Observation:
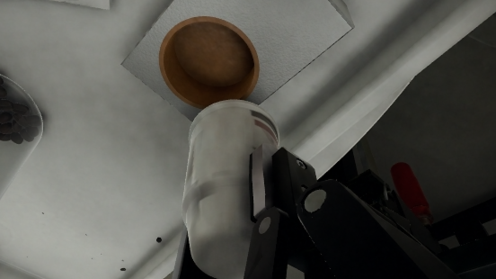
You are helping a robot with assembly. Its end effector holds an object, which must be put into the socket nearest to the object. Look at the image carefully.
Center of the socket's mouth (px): (208, 67)
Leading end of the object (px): (234, 138)
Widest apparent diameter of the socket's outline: 93 px
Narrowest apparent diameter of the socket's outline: 82 px
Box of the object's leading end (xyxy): [189, 98, 279, 173]
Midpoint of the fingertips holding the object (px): (238, 191)
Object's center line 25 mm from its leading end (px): (234, 171)
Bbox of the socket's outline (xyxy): [163, 21, 254, 106]
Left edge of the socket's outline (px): (163, 54)
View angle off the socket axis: 28 degrees
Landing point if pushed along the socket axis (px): (238, 116)
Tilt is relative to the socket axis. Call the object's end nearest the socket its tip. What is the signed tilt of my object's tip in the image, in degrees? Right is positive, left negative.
-6°
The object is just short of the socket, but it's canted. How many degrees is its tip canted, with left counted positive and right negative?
+6°
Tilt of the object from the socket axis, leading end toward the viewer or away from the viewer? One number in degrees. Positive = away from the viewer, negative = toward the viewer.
5
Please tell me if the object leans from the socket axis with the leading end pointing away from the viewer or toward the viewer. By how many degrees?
5 degrees away
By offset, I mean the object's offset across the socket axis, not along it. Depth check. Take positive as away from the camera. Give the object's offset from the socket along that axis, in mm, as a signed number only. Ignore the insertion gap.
+23
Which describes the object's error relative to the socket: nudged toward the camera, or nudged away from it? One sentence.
It's nudged away from the camera.
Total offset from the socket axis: 3.1 cm
